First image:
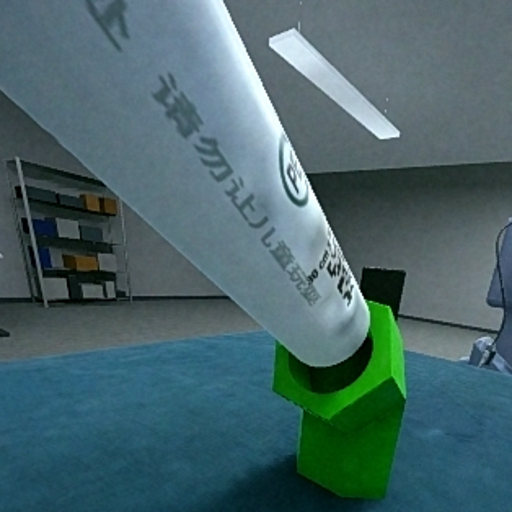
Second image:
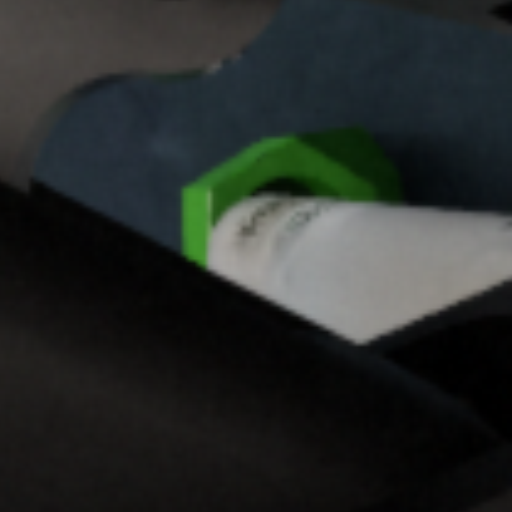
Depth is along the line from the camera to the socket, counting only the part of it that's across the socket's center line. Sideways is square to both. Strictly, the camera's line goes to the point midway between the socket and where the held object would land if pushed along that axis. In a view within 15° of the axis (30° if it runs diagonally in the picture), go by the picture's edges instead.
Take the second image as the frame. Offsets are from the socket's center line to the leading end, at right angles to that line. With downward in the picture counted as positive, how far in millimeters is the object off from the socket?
+7.2 mm
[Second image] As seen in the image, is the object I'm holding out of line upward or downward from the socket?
downward
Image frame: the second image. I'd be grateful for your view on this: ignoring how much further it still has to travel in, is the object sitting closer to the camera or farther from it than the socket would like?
closer
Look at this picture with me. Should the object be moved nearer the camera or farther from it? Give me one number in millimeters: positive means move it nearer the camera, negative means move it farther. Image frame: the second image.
-7.9 mm
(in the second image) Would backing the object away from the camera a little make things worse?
No
